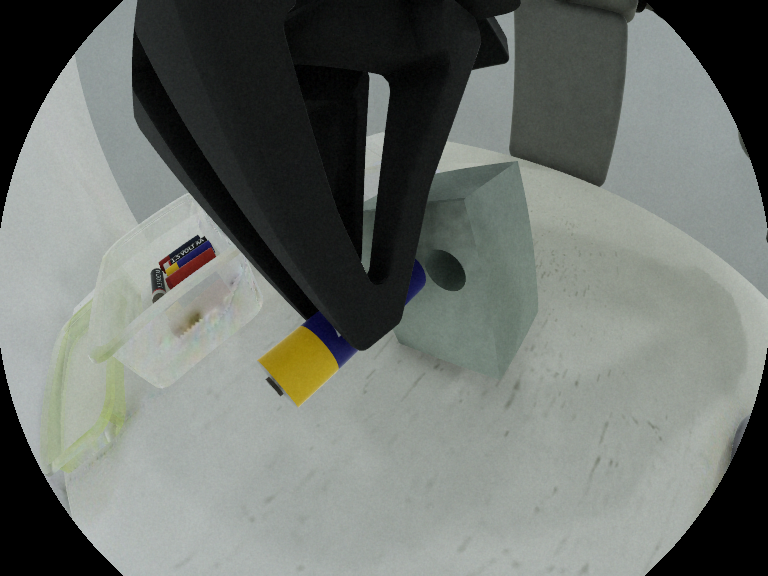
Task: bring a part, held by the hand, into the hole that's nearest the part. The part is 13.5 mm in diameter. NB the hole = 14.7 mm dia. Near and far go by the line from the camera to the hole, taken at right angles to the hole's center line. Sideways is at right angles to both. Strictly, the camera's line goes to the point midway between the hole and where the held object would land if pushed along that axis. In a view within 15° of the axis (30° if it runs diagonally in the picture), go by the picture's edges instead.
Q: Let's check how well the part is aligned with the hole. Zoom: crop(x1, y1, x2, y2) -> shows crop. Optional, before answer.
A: crop(260, 180, 530, 450)
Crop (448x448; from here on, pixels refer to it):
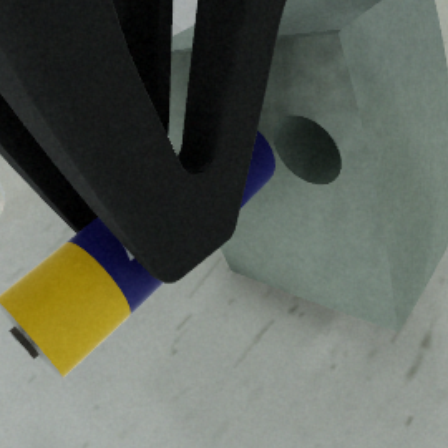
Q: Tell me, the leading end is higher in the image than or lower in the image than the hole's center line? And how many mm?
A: Higher, 7.4 mm
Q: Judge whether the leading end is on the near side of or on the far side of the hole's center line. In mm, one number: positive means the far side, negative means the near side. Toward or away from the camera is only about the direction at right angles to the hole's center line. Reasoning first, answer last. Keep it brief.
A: Leading end at [244, 151], hole at [306, 151]
Gap along the axis ≈ 6.9 mm
Pushed straight in, it lands at [266, 132]
Its miss has a component of 16.5 px to the far side
Scale that way ≈ 3.46 px/mm
Offset = 16.5 / 3.46 = 4.8 mm
Final answer: +4.8
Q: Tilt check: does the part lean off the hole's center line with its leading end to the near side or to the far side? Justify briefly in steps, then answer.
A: Leading end at [244, 151]
30 mm back along its center line: [124, 256]
If it were straight, that would be at [118, 258]
The difference has a component of 5.0 px to the near side
At about 1.68 px/mm, that's 5.0 / 1.68 = 3.0 mm
Its tail end leans asin(3.0 / 30) = 6° that way, so its leading end points to the far side
Final answer: Far side
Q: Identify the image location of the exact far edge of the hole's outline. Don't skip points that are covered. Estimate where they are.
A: [286, 166]
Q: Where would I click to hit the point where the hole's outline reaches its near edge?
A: [328, 132]
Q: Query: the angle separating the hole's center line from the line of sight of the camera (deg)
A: 49 deg
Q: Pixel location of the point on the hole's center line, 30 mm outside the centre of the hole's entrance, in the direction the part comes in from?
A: [192, 260]
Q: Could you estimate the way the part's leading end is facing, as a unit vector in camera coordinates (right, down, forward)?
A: [0.62, -0.53, 0.57]
